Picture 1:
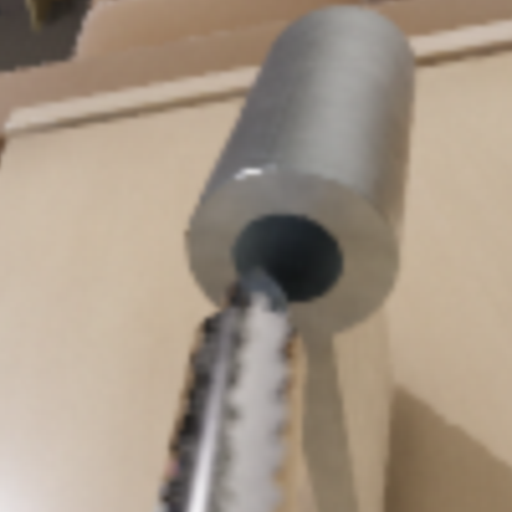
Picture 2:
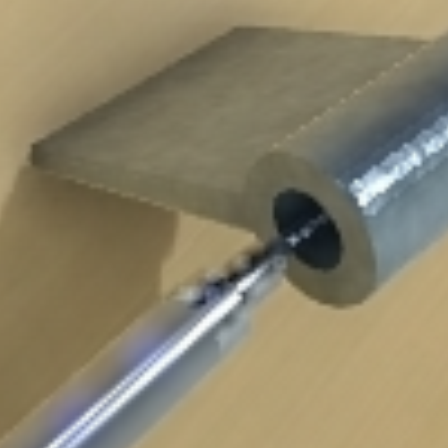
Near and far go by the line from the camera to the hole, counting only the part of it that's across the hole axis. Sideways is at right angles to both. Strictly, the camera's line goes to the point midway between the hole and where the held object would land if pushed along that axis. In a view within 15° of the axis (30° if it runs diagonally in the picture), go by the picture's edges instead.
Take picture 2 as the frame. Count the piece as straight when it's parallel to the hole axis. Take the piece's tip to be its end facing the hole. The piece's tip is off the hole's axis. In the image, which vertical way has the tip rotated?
Up

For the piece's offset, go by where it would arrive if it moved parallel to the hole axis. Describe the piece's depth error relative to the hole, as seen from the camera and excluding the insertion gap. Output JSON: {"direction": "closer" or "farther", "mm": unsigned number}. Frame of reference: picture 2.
{"direction": "closer", "mm": 2.4}

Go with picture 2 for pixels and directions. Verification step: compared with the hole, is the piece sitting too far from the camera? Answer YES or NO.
NO
